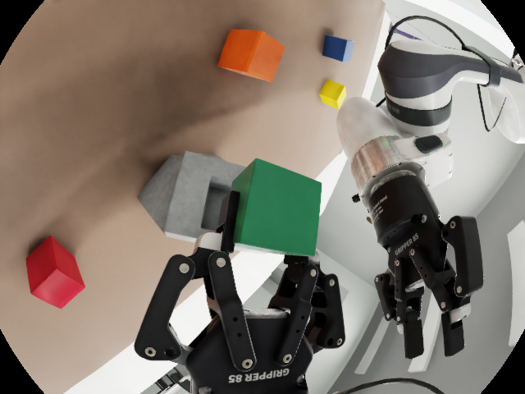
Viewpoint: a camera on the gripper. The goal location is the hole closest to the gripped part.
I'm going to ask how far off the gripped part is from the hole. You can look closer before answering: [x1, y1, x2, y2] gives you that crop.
[150, 140, 330, 320]
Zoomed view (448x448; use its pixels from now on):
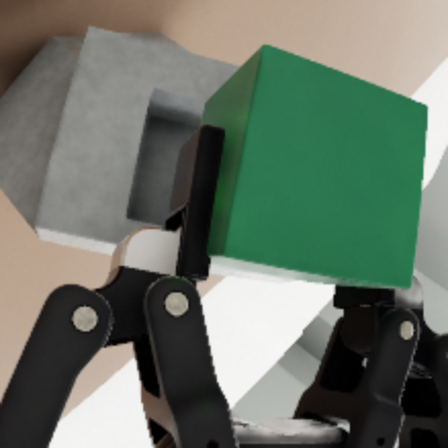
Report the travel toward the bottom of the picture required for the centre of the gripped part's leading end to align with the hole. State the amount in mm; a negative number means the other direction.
-16
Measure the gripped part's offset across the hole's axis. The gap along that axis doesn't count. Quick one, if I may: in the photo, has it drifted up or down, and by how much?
Down, 16 mm
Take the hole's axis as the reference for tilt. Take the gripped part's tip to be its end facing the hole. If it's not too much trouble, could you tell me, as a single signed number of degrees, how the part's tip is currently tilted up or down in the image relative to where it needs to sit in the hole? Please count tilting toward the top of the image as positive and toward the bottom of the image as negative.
+6°
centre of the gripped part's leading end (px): (262, 195)
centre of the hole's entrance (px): (205, 165)
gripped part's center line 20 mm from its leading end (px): (289, 186)
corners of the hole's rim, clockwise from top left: (152, 87), (276, 119), (262, 244), (125, 218)
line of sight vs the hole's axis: 22°
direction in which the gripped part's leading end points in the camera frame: [-0.41, 0.21, 0.89]
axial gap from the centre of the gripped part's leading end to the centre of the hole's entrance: 29 mm
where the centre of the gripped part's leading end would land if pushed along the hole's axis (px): (234, 212)
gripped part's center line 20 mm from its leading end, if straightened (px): (287, 179)
